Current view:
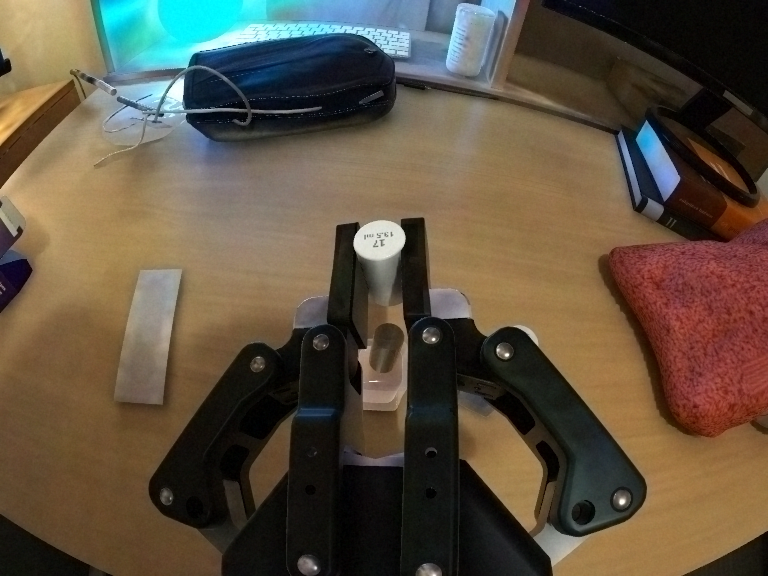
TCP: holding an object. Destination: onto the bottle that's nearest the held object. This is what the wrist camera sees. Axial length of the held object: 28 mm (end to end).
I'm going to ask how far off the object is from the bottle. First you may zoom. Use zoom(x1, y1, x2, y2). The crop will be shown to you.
zoom(350, 220, 520, 390)
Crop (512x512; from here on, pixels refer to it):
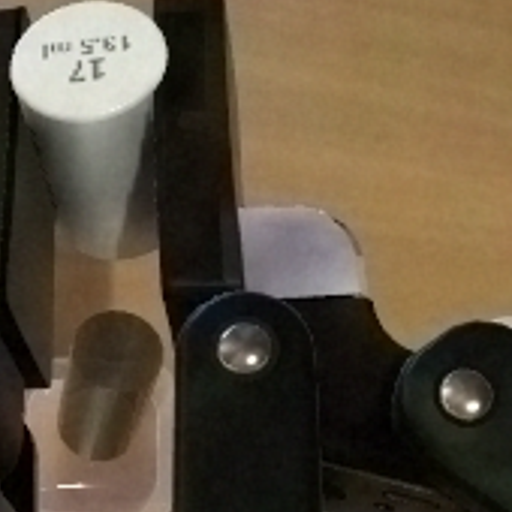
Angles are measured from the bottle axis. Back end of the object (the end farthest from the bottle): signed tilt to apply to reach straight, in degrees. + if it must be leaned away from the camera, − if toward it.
4.8°
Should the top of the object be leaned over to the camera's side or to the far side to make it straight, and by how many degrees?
To the far side, 4.8 degrees.
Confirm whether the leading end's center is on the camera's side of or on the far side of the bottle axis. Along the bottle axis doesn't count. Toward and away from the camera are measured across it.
Far side
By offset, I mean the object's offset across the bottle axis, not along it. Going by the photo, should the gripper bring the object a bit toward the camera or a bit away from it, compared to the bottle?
A bit toward the camera, 6 mm.
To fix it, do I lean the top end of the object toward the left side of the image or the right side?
Right side
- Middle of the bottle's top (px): (117, 350)
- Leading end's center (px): (121, 201)
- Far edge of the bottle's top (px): (127, 311)
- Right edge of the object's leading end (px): (189, 208)
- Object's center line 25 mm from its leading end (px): (90, 70)
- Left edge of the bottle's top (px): (71, 339)
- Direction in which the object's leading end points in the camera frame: [0.14, 0.55, 0.82]
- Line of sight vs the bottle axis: 28.7 degrees
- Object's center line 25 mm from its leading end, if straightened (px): (151, 65)
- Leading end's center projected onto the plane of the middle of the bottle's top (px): (97, 308)
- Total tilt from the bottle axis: 14.8 degrees
